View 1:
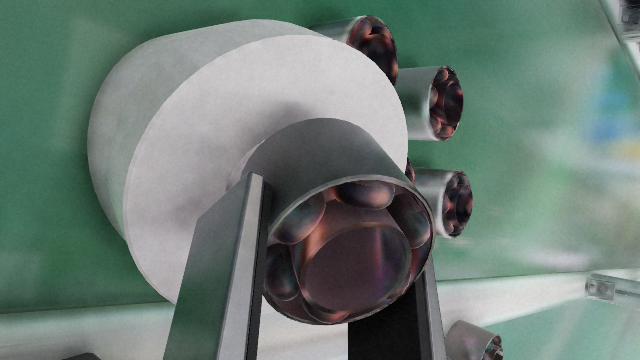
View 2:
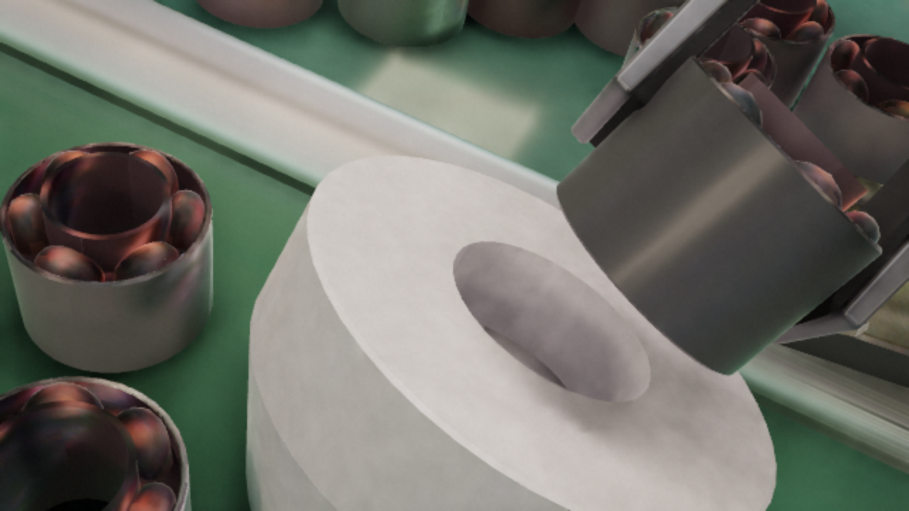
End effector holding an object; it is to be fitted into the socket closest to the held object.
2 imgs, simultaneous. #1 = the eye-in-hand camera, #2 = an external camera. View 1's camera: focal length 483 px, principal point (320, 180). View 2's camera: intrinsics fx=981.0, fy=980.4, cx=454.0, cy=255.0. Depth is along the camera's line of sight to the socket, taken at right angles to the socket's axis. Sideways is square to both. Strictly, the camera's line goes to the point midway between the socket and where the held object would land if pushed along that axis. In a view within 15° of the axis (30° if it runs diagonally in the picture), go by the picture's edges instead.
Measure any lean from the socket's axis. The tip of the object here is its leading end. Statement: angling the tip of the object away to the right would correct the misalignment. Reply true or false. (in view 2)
true
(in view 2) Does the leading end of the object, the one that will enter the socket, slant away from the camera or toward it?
toward
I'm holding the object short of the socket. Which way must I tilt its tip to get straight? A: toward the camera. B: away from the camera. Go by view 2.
B
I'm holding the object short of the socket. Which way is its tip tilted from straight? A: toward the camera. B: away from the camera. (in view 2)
A
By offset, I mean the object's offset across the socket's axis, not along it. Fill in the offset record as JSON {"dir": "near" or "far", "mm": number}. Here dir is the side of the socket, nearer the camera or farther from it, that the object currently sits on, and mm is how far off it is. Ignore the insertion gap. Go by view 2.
{"dir": "near", "mm": 10.6}
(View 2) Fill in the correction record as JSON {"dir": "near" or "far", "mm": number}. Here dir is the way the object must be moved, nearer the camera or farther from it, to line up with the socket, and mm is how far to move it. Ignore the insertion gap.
{"dir": "far", "mm": 10.6}
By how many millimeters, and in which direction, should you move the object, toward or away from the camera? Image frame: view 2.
10.6 mm away from the camera
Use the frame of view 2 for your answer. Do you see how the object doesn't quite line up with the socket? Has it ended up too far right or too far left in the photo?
It's ended up too far right.
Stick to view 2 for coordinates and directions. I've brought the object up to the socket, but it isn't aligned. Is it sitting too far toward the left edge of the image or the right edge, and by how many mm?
The right edge, 9.0 mm
